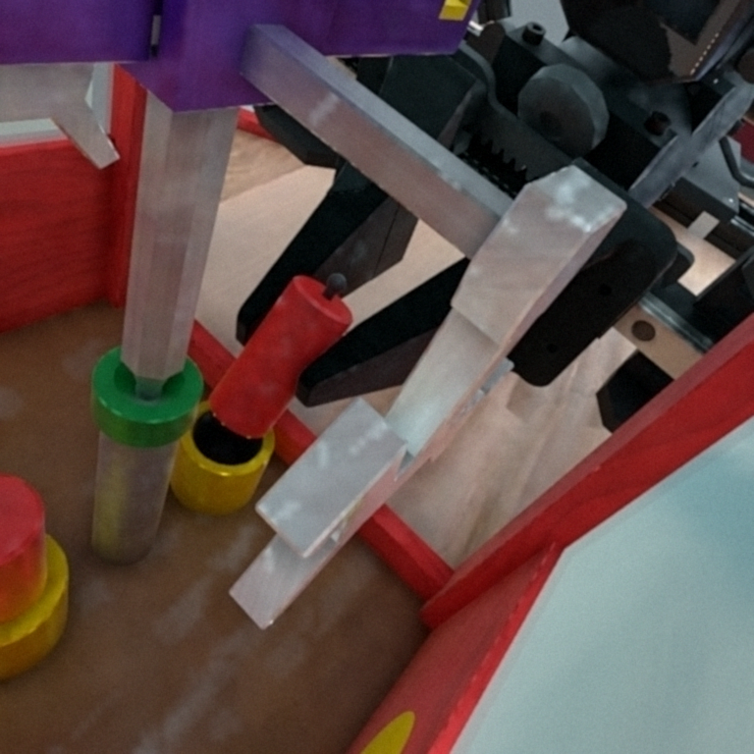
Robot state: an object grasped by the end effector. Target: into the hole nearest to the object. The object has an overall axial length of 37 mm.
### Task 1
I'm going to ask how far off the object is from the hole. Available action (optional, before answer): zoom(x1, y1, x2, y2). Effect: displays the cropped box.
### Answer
zoom(130, 280, 430, 580)
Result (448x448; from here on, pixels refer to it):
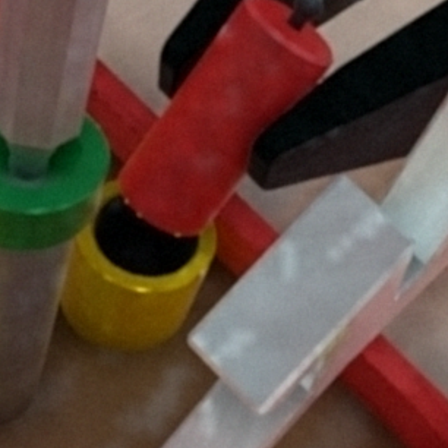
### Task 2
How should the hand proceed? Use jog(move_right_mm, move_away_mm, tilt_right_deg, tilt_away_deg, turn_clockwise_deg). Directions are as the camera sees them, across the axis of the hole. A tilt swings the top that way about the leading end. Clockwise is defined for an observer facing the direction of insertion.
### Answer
jog(-0.4, -0.5, -15, -21, 0)
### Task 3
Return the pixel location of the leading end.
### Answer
(161, 203)
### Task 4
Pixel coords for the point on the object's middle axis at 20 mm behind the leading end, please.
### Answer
(240, 96)
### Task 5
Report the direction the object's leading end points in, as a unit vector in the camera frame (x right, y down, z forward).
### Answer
[-0.61, 0.73, 0.32]
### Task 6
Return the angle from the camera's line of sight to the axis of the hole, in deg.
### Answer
36
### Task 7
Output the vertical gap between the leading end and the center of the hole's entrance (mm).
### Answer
6
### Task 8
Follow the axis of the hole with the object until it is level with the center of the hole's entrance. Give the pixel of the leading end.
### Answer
(152, 228)
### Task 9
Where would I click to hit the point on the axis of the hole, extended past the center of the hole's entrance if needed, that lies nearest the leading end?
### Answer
(157, 204)
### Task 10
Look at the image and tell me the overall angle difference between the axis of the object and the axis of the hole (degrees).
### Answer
26
